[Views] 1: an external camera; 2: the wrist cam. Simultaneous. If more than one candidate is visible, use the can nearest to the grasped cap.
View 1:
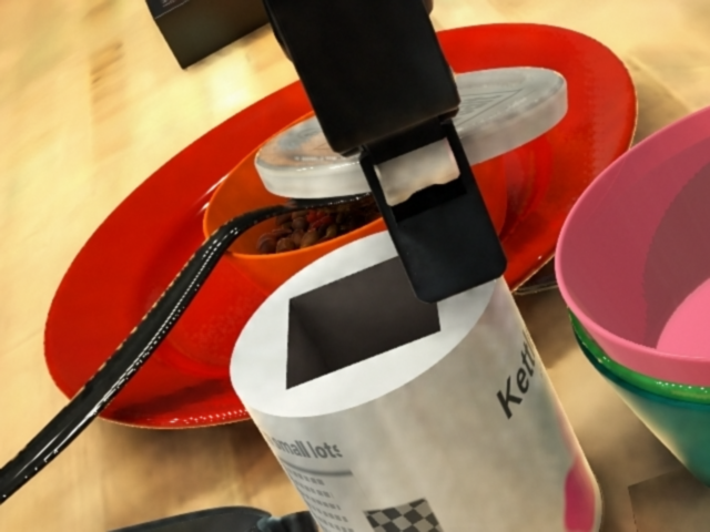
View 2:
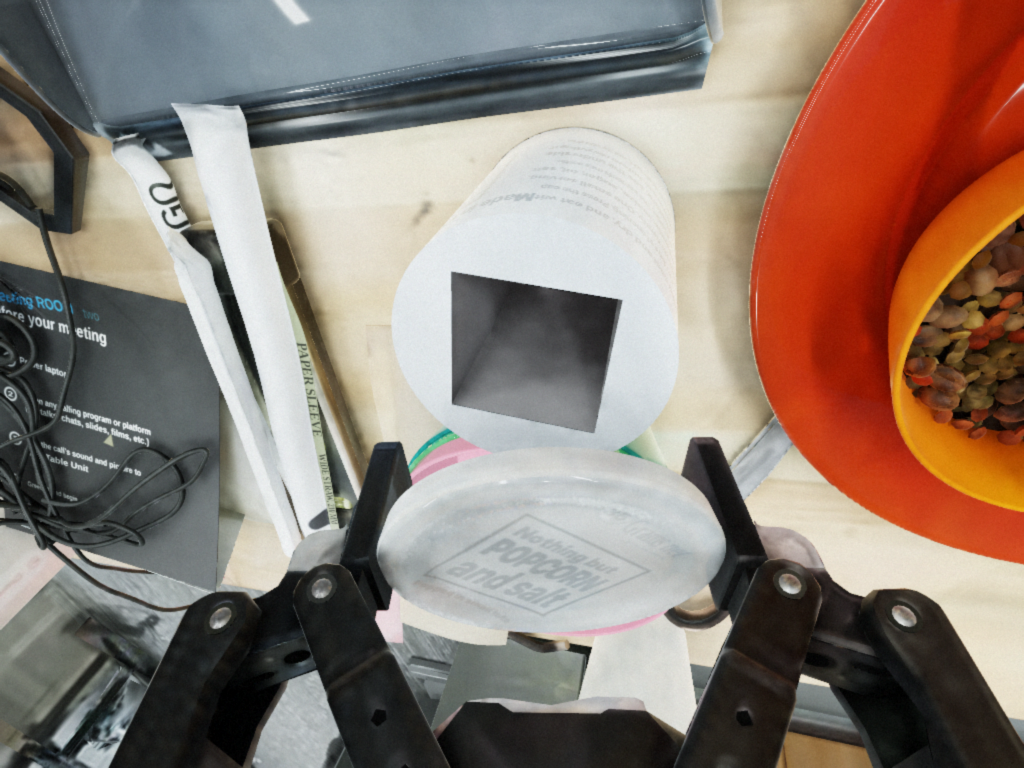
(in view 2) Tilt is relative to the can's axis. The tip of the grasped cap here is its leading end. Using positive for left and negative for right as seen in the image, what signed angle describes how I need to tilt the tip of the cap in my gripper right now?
-15°
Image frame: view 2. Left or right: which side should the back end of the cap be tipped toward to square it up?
Left
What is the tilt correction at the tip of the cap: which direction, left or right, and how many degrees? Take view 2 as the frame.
Right, 15°
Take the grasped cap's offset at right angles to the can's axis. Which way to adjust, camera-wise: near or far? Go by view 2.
Near.
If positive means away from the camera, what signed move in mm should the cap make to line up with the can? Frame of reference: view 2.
-28 mm
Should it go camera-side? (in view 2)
Yes.
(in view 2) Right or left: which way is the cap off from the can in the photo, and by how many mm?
Right, 18 mm
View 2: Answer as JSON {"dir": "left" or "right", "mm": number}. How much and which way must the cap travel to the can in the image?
{"dir": "left", "mm": 18}
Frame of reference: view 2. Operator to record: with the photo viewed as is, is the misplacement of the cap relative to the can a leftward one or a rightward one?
Rightward
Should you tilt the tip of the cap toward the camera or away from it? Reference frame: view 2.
away
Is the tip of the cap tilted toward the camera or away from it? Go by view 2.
toward
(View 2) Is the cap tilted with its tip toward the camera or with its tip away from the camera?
It's tilted 8° with its tip toward the camera.
